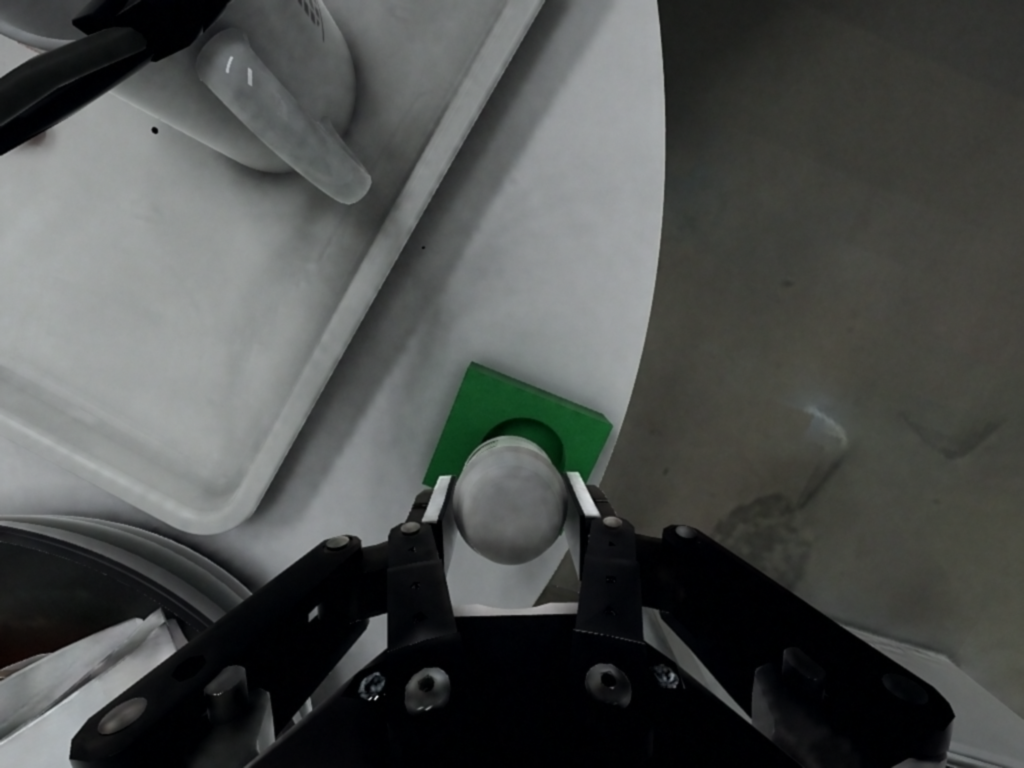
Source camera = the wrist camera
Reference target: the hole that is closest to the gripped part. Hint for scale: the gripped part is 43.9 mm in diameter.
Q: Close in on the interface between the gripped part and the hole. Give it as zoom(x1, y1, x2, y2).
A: zoom(330, 340, 670, 680)
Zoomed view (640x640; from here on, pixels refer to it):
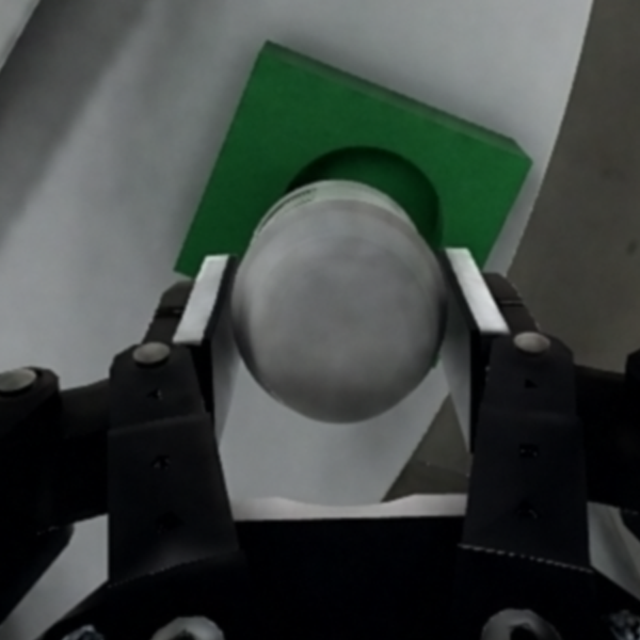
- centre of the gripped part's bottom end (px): (336, 270)
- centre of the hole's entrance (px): (360, 226)
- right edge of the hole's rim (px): (443, 222)
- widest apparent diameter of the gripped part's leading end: 182 px
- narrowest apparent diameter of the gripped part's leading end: 177 px
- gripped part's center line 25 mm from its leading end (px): (337, 286)
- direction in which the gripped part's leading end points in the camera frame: [-0.02, 0.11, 0.99]
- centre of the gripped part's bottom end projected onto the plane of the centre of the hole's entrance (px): (336, 232)
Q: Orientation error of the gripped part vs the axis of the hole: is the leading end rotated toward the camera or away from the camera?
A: away
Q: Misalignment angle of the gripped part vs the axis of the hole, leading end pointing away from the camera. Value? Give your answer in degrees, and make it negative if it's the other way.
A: 17
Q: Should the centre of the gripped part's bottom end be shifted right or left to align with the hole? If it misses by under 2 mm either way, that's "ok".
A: right
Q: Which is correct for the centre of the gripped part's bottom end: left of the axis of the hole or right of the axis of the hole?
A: left
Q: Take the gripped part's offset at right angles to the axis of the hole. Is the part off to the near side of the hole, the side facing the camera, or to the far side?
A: far
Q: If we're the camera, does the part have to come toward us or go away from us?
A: toward us
